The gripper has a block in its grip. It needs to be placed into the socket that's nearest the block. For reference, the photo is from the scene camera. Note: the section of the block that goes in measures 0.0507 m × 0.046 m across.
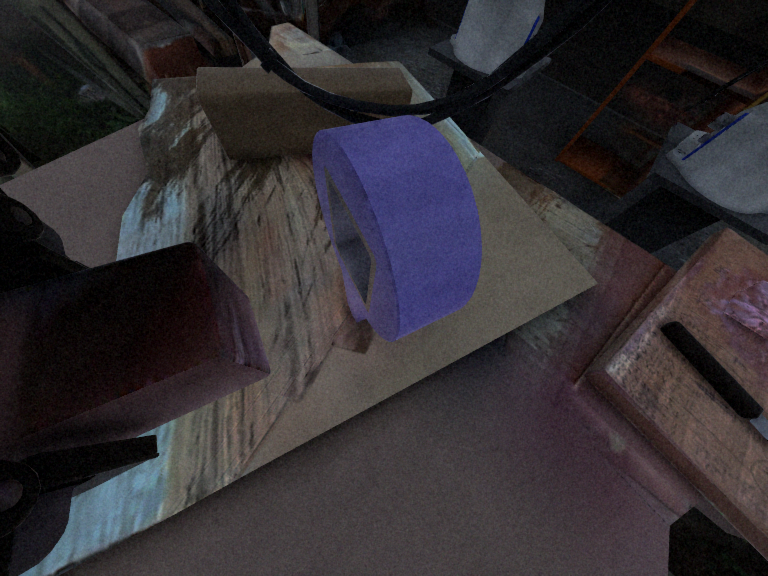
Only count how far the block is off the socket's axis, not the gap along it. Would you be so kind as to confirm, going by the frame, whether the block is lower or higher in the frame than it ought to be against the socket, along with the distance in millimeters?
Lower, 12.2 mm
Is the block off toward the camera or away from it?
toward
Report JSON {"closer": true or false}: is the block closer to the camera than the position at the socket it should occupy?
{"closer": true}
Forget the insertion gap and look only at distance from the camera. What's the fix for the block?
Move it away from the camera.
